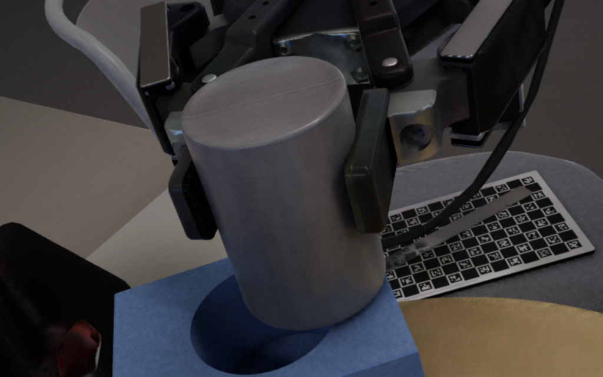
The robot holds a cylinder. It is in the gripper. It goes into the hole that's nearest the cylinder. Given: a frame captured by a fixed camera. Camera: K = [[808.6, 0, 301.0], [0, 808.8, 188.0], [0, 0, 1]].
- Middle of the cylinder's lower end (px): (313, 277)
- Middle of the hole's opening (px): (263, 313)
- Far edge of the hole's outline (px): (249, 267)
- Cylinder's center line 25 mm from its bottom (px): (294, 211)
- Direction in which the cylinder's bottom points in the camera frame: [0.23, 0.79, 0.57]
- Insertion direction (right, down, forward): [0.25, 0.79, 0.56]
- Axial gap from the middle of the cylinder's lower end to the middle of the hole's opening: 2.0 mm
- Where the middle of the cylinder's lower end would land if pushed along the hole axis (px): (315, 281)
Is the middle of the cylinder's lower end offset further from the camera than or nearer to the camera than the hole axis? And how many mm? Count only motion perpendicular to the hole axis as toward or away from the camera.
5.2 mm further
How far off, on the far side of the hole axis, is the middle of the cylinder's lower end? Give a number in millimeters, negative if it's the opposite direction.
5.2
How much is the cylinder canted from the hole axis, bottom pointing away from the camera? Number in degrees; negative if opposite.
0
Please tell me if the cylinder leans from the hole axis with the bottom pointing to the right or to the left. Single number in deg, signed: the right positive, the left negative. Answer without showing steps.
-1
